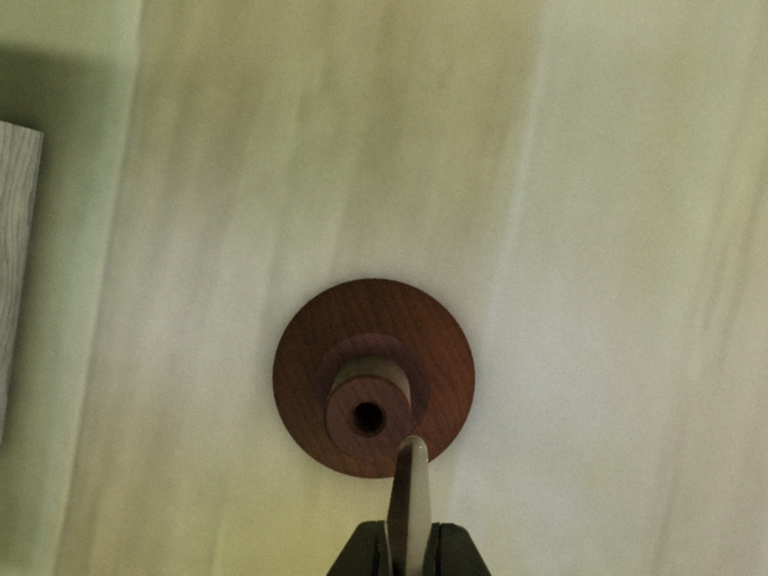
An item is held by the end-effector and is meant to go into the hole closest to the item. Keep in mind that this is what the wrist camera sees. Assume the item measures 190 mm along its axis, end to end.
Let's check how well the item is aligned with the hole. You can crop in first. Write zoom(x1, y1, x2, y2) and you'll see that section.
zoom(330, 340, 530, 540)
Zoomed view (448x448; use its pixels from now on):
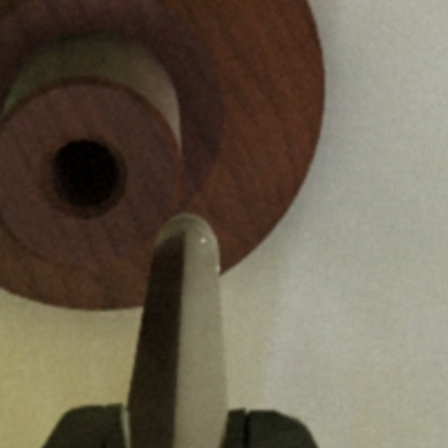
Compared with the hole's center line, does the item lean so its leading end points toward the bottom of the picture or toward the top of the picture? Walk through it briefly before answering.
Leading end at (186, 240)
50 mm back along its center line: (182, 320)
If it were straight, that would be at (197, 392)
The difference has a component of 70.5 px toward the top of the picture
At about 10.59 px/mm, that's 70.5 / 10.59 = 6.7 mm
Its tail end leans asin(6.7 / 50) = 8° that way, so its leading end points toward the bottom of the picture
So: Down
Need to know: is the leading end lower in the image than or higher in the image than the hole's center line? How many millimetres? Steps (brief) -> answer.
Leading end at (186, 240), hole at (83, 175)
Gap along the axis ≈ 16.5 mm
Pushed straight in, it lands at (184, 204)
Its miss has a component of 28.3 px toward the bottom of the picture
Scale that way ≈ 7.53 px/mm
Offset = 28.3 / 7.53 = 3.8 mm
So: Lower, 3.8 mm
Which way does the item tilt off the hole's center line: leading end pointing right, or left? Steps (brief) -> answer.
Leading end at (186, 240)
50 mm back along its center line: (182, 320)
If it were straight, that would be at (197, 392)
The difference has a component of 14.8 px left
At about 10.85 px/mm, that's 14.8 / 10.85 = 1.4 mm
Its tail end leans asin(1.4 / 50) = 2° that way, so its leading end points right
So: Right
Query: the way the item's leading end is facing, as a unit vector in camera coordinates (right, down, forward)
[0.04, 0.06, 1.00]
